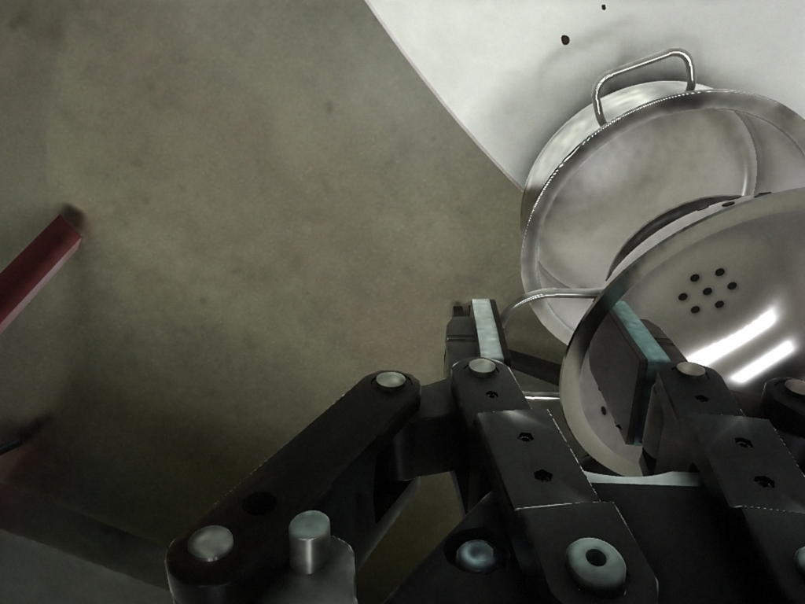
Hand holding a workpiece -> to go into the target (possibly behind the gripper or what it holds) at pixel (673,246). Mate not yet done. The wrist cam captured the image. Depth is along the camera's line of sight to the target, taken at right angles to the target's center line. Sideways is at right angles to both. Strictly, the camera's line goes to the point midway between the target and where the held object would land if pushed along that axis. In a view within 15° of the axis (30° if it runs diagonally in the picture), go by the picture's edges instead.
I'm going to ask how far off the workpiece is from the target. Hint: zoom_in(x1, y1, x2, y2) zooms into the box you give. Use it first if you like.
zoom_in(315, 0, 805, 490)
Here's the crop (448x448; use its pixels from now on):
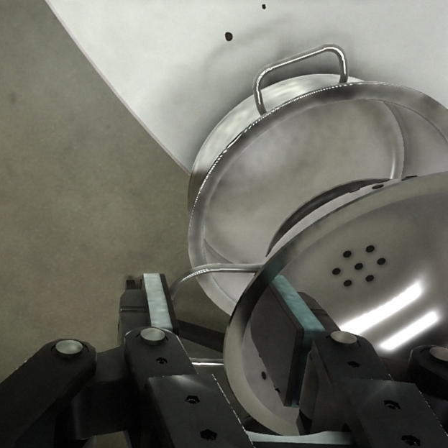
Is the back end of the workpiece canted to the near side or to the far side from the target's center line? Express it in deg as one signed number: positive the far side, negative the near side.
1
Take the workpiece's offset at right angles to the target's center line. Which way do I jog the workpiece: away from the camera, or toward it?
toward
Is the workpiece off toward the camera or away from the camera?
away from the camera
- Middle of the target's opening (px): (327, 225)
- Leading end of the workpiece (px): (350, 254)
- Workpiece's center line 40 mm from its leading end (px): (407, 335)
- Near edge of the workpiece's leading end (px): (306, 200)
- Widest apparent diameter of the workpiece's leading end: 185 px
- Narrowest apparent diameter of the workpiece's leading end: 129 px
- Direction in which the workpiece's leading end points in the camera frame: [0.00, -0.59, 0.81]
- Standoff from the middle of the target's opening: 17.9 mm
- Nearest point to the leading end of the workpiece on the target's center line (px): (348, 250)
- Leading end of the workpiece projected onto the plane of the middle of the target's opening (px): (329, 228)
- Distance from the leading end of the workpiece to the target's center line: 1.7 mm
